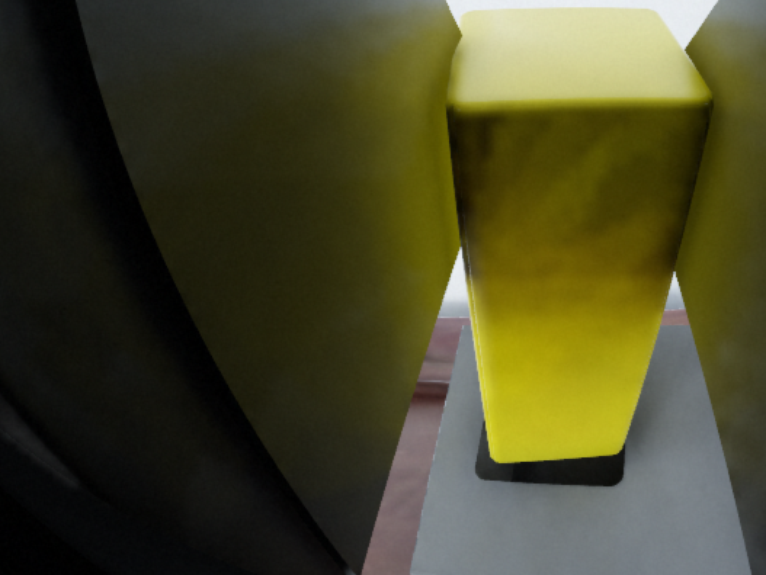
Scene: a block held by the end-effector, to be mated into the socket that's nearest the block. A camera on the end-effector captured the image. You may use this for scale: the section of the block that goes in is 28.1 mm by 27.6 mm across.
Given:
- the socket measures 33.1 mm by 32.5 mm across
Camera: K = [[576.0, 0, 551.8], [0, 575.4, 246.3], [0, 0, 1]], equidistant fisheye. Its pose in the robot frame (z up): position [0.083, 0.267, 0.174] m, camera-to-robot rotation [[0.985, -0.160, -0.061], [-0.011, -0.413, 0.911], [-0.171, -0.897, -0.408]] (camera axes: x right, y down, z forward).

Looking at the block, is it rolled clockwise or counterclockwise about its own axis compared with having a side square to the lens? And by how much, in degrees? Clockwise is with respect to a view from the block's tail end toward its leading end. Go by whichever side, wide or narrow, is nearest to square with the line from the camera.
counterclockwise, 8°

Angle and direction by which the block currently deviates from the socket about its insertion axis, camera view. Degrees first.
12° counterclockwise

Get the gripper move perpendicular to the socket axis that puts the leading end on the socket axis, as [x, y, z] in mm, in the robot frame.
[-0.3, 0.0, 0.0]

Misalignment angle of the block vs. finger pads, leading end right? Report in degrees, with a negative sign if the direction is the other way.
0

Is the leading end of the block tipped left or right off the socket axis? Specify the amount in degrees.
left, 11°

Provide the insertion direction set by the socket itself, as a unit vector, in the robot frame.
[0.00, 0.39, -0.92]

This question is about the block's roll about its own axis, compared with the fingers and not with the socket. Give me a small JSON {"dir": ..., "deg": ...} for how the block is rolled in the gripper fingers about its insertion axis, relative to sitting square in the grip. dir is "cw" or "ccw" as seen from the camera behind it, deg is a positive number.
{"dir": "ccw", "deg": 7}

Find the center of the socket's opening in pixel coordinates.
(554, 415)

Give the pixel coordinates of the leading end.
(551, 403)

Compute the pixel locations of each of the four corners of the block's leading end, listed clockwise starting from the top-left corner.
(486, 355), (604, 348), (624, 455), (490, 465)

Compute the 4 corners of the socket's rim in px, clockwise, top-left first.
(495, 352), (629, 352), (623, 486), (472, 479)

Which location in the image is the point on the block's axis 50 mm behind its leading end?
(562, 234)

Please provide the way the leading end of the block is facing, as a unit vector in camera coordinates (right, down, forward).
[-0.03, 0.71, 0.70]

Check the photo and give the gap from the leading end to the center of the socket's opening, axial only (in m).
0.0058 m

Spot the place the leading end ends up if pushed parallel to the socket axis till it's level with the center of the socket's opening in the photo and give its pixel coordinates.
(555, 414)

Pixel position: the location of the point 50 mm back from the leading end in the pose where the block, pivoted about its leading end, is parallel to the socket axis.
(499, 251)
